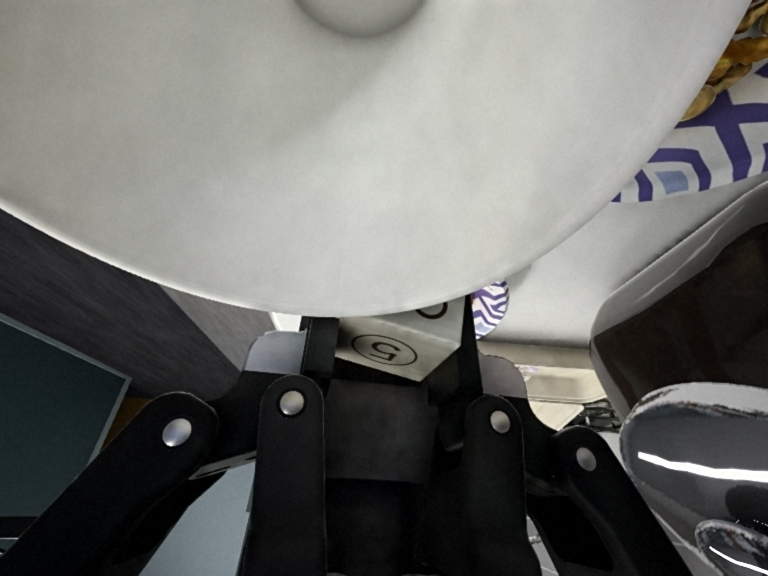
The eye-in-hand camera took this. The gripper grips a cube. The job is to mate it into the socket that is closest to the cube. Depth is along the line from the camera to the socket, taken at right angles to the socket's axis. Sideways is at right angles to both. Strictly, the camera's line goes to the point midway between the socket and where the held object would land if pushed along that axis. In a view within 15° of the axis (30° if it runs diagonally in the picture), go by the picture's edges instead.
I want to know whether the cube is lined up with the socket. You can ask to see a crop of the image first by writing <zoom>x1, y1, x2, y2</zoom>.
<zoom>310, 240, 480, 410</zoom>
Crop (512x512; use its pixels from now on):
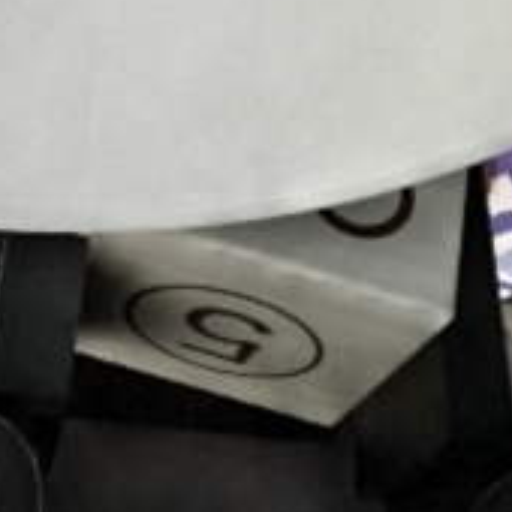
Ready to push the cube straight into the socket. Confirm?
Not yet. Turn the cube 10 deg anticlockwise, as seen from its rear end. Then slide it straight in.
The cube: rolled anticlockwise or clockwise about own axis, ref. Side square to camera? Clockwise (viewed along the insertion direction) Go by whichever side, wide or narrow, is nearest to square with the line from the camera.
Anticlockwise
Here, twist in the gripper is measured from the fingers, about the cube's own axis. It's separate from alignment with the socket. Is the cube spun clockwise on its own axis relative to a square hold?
Yes
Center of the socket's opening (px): (206, 296)
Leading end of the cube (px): (223, 257)
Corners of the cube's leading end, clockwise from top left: (128, 106), (373, 183), (333, 430), (45, 344)
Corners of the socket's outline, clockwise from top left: (88, 162), (333, 198), (337, 445), (53, 416)
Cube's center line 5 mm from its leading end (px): (233, 237)
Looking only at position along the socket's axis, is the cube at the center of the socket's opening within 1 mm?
No
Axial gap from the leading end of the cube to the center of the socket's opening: 10.9 mm
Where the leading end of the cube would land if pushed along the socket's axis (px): (204, 294)
